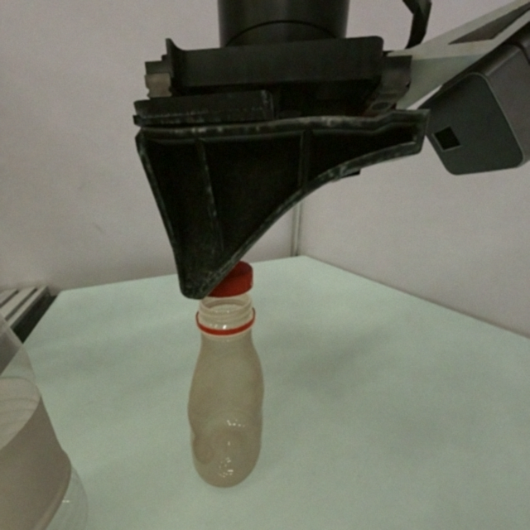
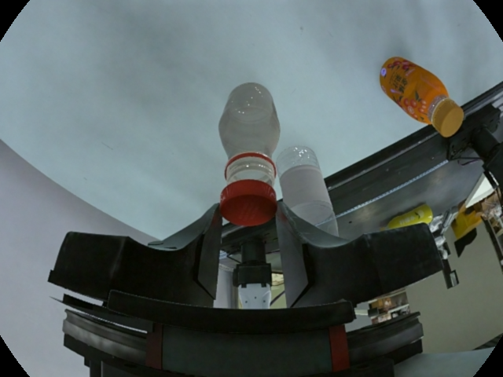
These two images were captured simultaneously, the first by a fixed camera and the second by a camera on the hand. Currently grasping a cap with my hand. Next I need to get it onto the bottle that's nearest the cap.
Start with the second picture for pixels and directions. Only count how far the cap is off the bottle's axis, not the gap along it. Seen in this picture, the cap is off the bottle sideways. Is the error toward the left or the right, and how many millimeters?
Toward the left, 2 mm
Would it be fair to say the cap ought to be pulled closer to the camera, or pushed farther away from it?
pulled
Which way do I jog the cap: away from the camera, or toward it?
toward
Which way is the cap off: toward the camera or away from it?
Away from the camera, 2 mm.
